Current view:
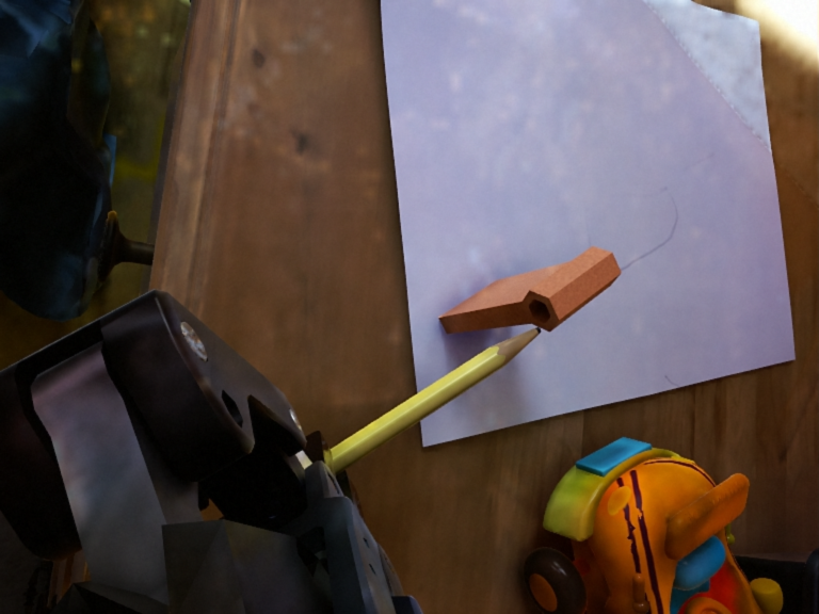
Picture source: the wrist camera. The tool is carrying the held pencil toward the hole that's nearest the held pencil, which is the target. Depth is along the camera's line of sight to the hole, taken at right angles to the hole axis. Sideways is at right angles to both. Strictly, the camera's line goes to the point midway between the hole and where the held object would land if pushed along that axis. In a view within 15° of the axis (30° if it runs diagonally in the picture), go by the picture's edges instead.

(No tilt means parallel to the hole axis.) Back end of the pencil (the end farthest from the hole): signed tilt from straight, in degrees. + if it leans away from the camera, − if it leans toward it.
18°
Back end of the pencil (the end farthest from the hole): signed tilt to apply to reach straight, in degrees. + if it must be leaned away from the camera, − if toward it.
-18°
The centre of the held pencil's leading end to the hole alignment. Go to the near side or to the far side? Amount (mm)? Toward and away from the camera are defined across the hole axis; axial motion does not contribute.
near side, 3 mm
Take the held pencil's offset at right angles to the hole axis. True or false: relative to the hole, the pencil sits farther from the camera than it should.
True
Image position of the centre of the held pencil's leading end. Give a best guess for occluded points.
[540, 328]
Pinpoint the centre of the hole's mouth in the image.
[539, 311]
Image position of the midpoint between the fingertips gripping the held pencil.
[305, 476]
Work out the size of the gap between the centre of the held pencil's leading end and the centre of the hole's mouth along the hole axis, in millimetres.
2 mm
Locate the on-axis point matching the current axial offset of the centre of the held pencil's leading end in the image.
[535, 313]
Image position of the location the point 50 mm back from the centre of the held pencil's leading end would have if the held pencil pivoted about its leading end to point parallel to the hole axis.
[424, 416]
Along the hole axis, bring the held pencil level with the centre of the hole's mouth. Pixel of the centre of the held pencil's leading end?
[544, 326]
